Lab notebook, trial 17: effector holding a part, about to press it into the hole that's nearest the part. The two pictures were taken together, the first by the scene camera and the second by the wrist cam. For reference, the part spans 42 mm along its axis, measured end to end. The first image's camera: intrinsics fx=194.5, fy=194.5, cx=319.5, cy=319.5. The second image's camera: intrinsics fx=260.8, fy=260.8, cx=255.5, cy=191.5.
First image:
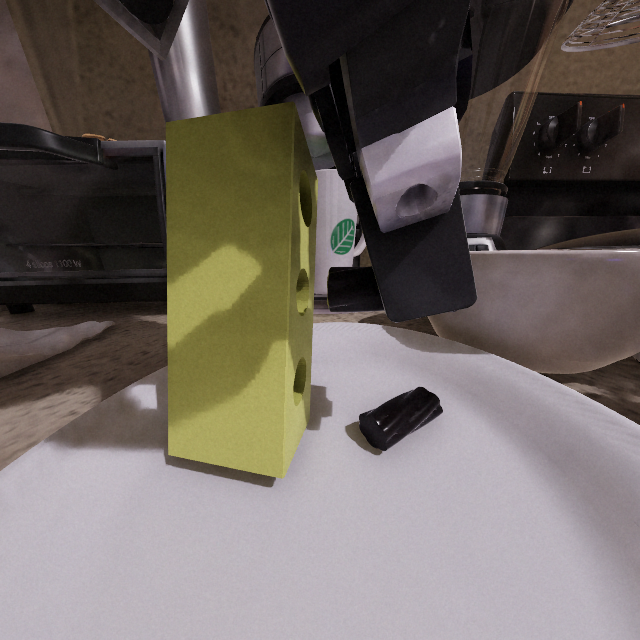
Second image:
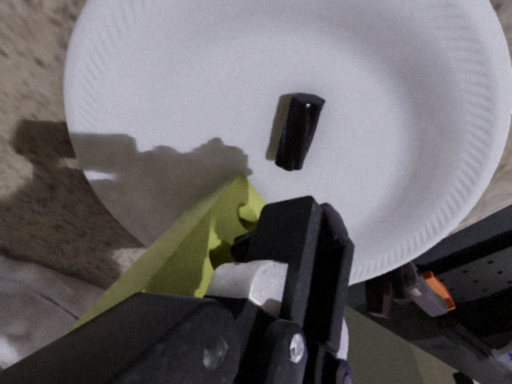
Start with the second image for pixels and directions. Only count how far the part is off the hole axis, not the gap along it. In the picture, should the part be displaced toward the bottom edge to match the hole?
No
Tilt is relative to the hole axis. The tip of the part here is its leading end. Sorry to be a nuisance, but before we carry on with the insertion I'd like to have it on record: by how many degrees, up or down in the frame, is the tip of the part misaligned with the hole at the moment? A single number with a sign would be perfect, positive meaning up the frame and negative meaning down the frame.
+4°
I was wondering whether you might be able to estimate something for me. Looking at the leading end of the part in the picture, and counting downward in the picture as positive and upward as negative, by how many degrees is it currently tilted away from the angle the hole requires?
-4°
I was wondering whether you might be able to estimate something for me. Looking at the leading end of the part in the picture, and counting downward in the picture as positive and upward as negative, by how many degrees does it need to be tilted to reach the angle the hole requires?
+4°
